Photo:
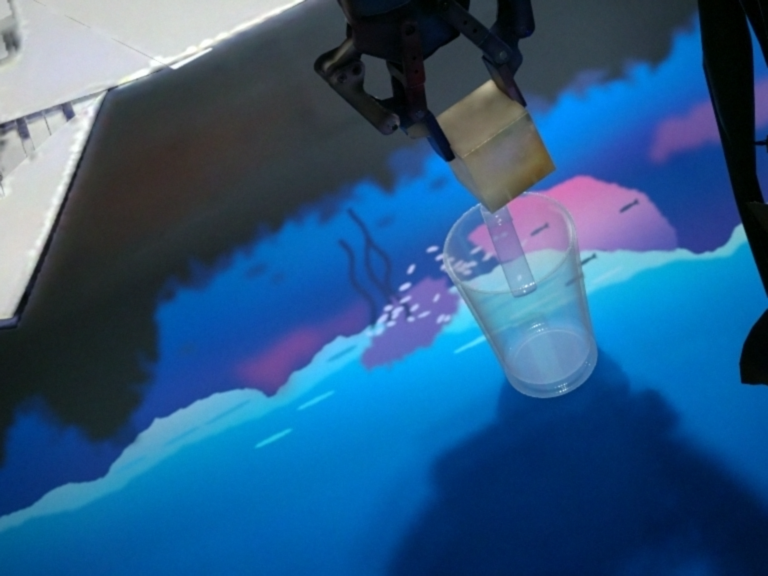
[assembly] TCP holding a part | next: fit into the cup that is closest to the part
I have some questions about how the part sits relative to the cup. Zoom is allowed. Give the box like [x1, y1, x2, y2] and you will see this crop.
[380, 80, 680, 380]
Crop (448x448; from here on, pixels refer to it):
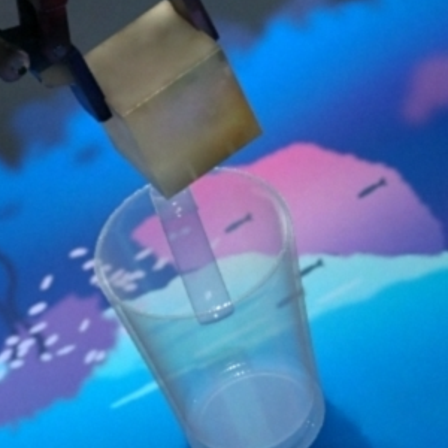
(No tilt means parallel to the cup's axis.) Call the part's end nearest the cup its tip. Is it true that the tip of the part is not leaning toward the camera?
No
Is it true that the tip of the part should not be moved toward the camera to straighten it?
Yes
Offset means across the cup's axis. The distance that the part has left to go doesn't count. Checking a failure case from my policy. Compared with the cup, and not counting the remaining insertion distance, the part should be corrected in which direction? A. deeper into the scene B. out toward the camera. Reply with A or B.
A
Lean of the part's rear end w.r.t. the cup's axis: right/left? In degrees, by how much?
Left, 6 degrees
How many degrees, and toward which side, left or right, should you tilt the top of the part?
6 degrees, right
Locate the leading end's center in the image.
(188, 141)
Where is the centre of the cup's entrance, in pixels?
(191, 240)
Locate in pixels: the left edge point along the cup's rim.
(100, 273)
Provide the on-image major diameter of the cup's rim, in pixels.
193 px
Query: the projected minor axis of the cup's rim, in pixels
136 px
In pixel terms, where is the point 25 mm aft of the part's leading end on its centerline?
(166, 99)
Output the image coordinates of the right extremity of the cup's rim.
(283, 208)
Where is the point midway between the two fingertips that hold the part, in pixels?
(153, 78)
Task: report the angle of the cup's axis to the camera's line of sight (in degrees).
45 degrees
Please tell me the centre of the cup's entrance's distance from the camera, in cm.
122.9 cm
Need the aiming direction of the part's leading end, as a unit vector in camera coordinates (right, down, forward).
[0.40, 0.67, 0.62]
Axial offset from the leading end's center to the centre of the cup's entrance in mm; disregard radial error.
64 mm
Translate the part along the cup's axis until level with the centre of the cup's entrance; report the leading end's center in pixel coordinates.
(223, 242)
